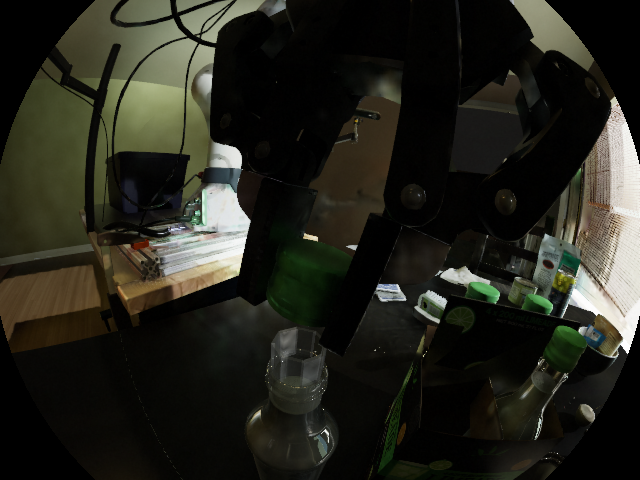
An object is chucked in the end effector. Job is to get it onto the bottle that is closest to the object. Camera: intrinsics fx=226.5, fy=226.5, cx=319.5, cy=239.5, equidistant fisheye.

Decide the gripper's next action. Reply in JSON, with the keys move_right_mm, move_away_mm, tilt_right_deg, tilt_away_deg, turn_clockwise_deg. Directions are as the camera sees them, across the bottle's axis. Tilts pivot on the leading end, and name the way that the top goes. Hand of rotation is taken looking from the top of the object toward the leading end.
{"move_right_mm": -0.2, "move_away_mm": 0.2, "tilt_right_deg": -12, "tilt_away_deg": 1, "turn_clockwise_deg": 0}
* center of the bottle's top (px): (299, 343)
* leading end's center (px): (304, 302)
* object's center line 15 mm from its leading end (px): (319, 260)
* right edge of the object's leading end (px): (341, 312)
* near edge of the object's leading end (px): (301, 325)
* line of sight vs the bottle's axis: 50 degrees
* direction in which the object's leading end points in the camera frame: [-0.31, 0.92, 0.24]
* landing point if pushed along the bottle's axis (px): (300, 343)
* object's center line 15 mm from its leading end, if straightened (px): (309, 258)
